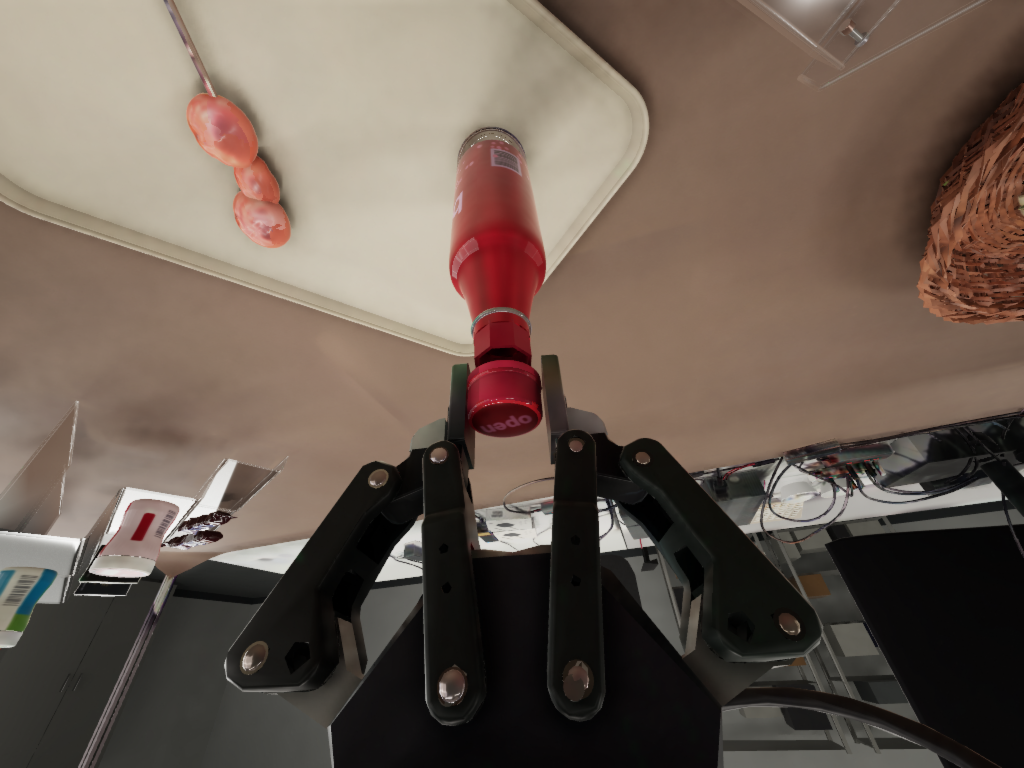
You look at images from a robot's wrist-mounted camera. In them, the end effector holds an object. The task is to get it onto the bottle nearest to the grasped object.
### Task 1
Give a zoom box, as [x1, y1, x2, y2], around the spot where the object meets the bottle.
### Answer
[440, 330, 580, 470]
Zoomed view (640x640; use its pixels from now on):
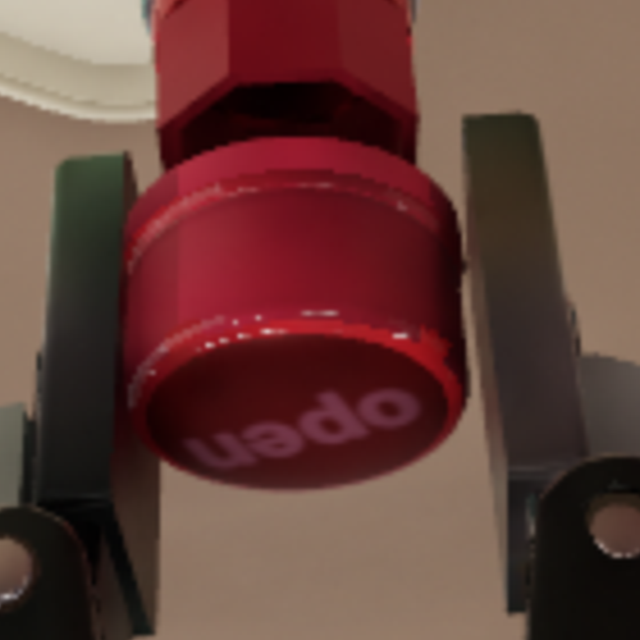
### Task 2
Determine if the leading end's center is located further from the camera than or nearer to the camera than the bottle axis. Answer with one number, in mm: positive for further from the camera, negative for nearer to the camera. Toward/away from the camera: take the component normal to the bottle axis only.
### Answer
3.3
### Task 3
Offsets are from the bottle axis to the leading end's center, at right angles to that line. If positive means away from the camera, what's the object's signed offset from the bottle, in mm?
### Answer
+3.3 mm
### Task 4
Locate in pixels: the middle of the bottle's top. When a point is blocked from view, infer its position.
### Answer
[289, 158]
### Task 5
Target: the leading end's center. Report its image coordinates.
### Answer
[292, 245]
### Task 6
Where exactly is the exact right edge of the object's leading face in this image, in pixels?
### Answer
[460, 238]
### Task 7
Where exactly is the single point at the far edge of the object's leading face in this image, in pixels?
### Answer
[297, 338]
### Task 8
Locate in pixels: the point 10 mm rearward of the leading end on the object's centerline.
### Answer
[295, 342]
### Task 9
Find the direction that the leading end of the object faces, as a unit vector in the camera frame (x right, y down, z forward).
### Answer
[-0.04, -0.80, 0.59]
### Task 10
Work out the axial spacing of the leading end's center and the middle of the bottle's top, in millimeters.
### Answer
7.1
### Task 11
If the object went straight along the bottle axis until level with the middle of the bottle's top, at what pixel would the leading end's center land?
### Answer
[288, 182]
